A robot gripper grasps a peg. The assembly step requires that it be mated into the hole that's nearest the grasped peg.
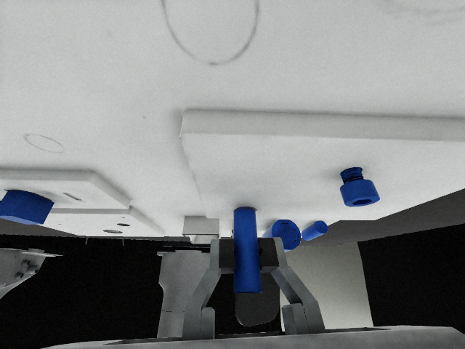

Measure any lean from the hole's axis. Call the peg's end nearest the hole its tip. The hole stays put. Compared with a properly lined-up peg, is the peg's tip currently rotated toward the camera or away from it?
The tip is rotated 5° away from the camera.
